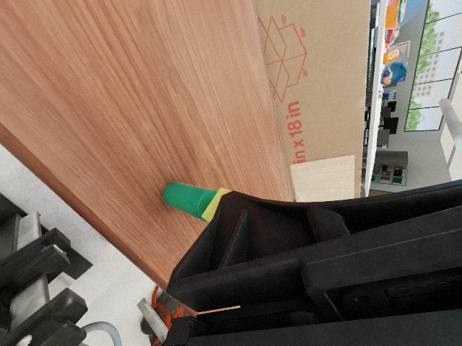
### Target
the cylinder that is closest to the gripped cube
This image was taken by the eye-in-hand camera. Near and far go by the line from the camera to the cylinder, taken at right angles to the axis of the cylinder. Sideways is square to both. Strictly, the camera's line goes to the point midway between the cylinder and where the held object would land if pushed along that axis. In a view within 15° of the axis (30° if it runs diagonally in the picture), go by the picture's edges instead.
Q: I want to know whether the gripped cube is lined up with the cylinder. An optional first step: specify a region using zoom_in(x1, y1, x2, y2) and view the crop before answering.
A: zoom_in(170, 150, 270, 250)
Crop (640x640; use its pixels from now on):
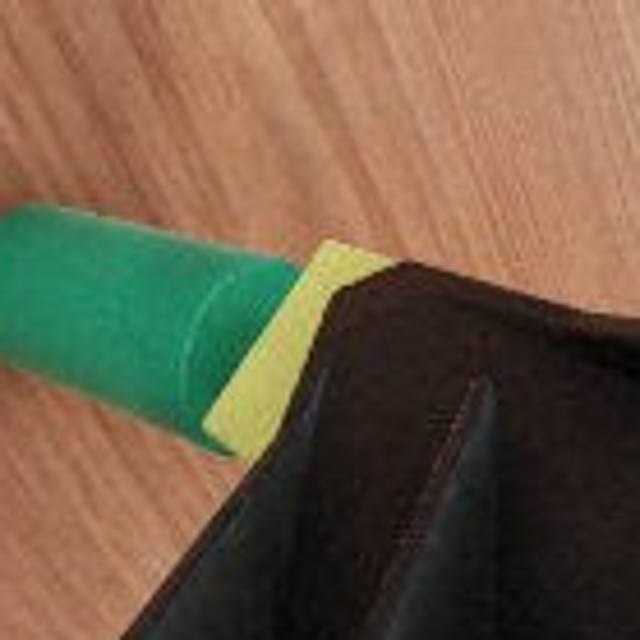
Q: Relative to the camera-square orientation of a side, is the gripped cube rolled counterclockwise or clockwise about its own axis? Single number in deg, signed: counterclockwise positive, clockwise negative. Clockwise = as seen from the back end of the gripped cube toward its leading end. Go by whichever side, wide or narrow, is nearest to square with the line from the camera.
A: -6.2
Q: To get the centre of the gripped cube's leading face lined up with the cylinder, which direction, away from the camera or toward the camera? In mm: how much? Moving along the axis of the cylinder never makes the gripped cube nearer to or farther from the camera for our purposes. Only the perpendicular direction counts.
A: toward, 2.8 mm
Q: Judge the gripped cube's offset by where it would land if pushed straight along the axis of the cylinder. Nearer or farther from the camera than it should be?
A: farther
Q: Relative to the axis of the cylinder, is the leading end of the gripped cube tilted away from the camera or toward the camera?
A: away
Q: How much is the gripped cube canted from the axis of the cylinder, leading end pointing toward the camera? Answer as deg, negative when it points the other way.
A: -14.6
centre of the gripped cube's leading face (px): [333, 378]
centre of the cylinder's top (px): [264, 358]
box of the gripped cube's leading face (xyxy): [196, 233, 452, 518]
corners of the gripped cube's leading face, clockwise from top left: [325, 233], [452, 339], [342, 518], [196, 424]
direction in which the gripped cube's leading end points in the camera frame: [-0.55, -0.10, 0.83]
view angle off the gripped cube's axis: 35.2°
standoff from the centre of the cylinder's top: 11.5 mm
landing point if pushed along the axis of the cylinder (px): [277, 360]
